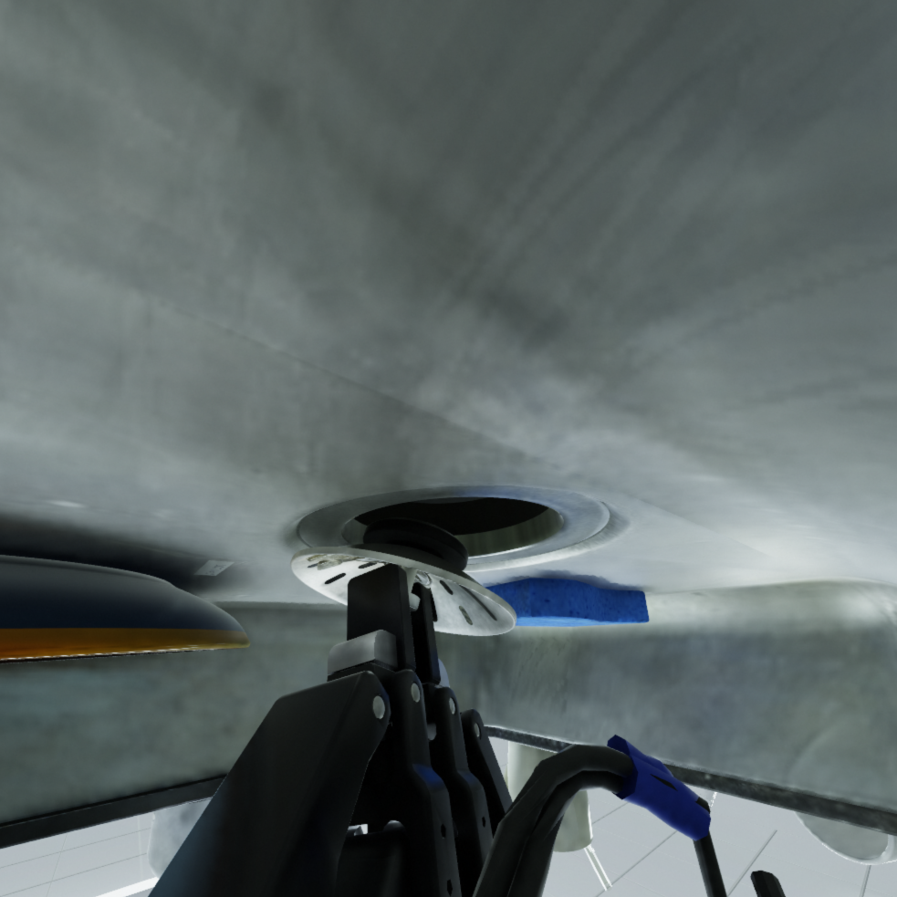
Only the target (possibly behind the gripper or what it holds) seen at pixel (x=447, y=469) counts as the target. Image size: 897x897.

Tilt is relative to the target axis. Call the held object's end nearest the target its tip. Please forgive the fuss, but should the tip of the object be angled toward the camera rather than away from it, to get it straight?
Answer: Yes
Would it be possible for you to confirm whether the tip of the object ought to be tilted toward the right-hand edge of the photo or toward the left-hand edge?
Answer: It ought to be tilted toward the left-hand edge.
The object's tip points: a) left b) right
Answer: b
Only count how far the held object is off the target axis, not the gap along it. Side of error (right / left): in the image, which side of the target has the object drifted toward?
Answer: Left
